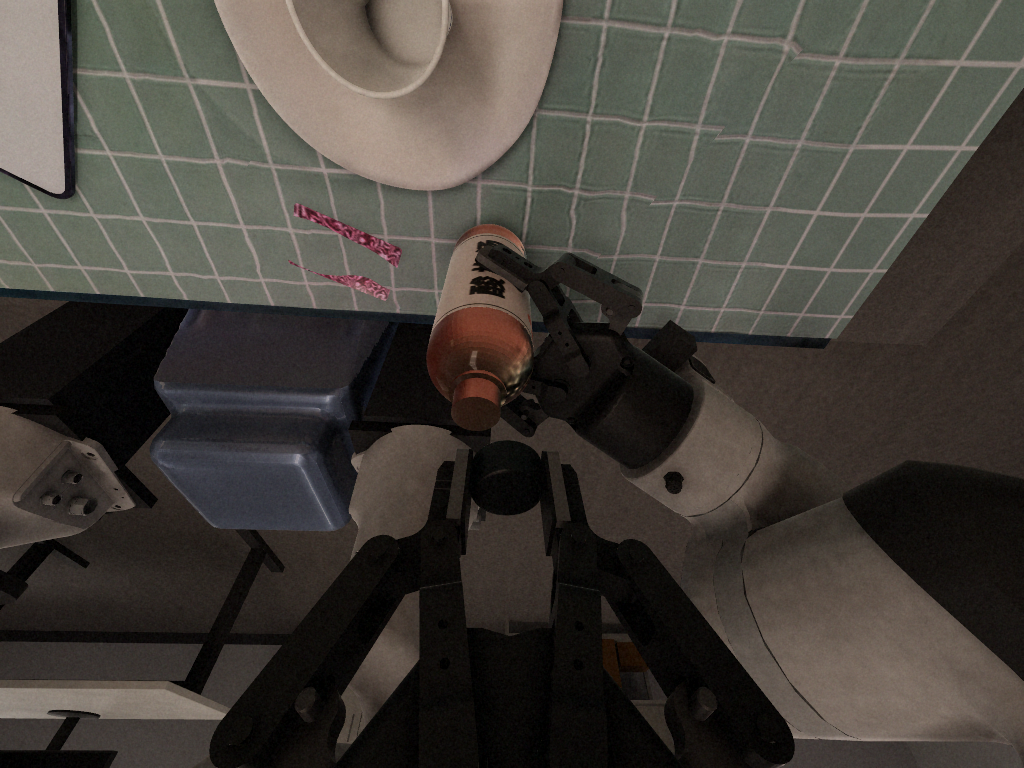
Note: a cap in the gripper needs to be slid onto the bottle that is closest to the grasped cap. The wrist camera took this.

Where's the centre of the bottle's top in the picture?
[475, 414]
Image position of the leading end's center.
[506, 465]
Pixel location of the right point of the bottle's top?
[500, 415]
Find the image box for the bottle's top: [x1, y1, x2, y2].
[451, 396, 500, 431]
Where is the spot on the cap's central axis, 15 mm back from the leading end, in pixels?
[506, 492]
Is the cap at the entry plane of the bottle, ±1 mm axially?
No
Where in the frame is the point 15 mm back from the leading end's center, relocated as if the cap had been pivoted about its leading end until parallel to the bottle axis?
[506, 494]
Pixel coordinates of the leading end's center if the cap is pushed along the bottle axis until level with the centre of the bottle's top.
[507, 414]
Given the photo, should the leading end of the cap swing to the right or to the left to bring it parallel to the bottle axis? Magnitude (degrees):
0°
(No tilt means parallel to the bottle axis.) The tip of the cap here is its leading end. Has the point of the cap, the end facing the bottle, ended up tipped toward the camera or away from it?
Away from it
